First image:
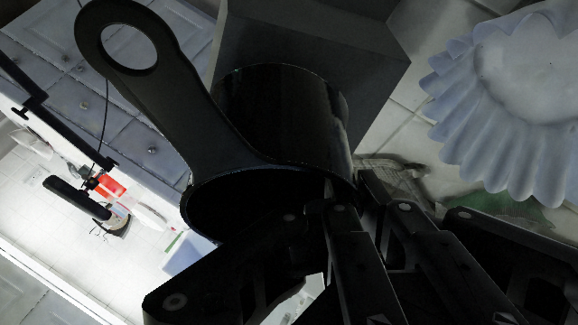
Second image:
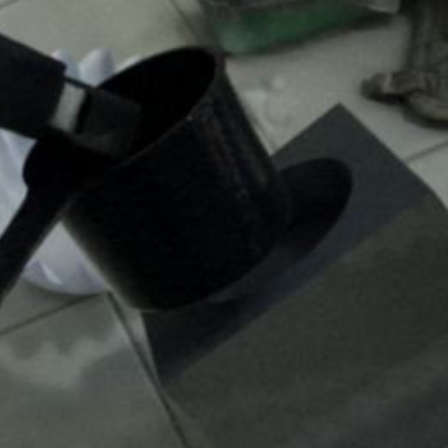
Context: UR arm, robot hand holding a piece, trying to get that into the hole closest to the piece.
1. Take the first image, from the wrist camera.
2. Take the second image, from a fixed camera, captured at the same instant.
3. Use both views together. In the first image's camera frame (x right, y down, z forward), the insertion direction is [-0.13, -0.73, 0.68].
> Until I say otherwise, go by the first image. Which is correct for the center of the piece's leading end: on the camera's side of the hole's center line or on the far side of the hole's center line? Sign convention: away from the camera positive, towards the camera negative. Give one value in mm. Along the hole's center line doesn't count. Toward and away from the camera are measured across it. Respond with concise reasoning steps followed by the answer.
The first image: leading end at (273, 113), hole at (288, 125)
The second image: leading end at (202, 248), hole at (263, 229)
Let g be the gap along the axis, d the offset away from the first image's camera, and s the offset to the right in the first image
s ≈ -7.6 mm
In the first image it looks -7.5 mm out along the axis: 0.66 g + 0.75 d + 0.02 s = -7.5
In the second image it looks -20.6 mm across the axis (right is positive): 0.93 d - 0.37 s = -20.6
Solving: g = 17.5 mm, d = -25.2 mm
Final answer: -25.2
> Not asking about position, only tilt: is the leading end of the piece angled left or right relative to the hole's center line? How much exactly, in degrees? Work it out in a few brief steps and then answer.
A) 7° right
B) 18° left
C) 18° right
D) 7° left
Leading end at (273, 113)
50 mm back along its center line: (272, 196)
If it were straight, that would be at (284, 187)
The difference has a component of 14.3 px left
At about 2.28 px/mm, that's 14.3 / 2.28 = 6.3 mm
Its rear end leans asin(6.3 / 50) = 7° that way, so its leading end points right
Final answer: A
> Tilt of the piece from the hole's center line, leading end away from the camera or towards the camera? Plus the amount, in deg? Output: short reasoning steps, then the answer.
If it were straight, the piece would be seen about 39° from end-on
It's seen about 46° from end-on
Its rear end leans 46 - 39 = 7° away from the camera, so its leading end points towards the camera
Final answer: towards, 7°
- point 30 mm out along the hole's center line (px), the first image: (295, 160)
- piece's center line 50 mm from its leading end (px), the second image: (134, 140)
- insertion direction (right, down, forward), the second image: [0.68, 0.66, 0.32]
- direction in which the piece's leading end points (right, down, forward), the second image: [0.56, 0.72, 0.42]
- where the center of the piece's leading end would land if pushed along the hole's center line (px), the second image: (231, 280)
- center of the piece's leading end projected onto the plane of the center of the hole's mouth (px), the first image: (270, 94)
